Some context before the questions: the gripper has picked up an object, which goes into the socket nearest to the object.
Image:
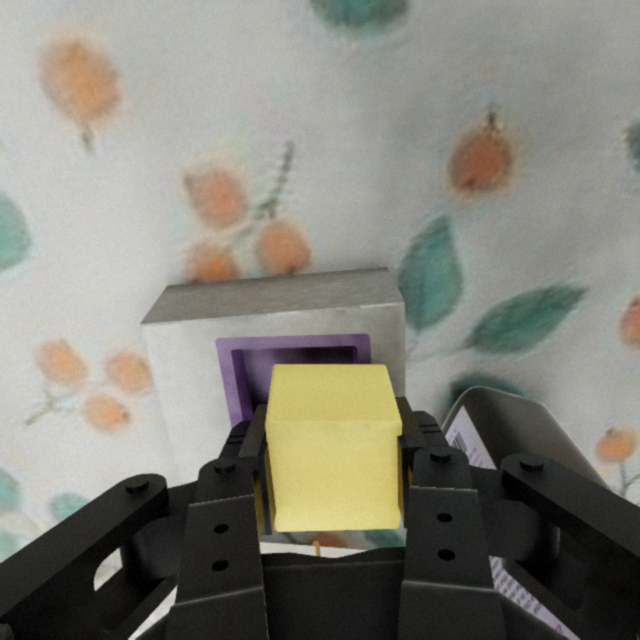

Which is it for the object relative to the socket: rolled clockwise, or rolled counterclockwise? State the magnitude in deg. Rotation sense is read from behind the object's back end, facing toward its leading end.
1° clockwise
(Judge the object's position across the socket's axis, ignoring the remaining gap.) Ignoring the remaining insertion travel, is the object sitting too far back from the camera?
Yes.
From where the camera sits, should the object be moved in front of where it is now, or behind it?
in front
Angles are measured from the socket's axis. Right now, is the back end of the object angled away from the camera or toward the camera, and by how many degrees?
Toward the camera, 4 degrees
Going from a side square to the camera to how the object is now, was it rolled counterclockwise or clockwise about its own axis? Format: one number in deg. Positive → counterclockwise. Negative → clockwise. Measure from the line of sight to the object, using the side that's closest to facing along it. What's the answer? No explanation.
1
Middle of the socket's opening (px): [300, 400]
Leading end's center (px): [332, 412]
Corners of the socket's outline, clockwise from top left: [230, 350], [357, 339], [362, 445], [248, 454]
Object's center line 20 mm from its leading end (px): [333, 448]
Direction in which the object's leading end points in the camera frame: [0.00, -0.35, 0.94]
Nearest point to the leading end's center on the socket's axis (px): [300, 406]
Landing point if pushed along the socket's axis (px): [331, 406]
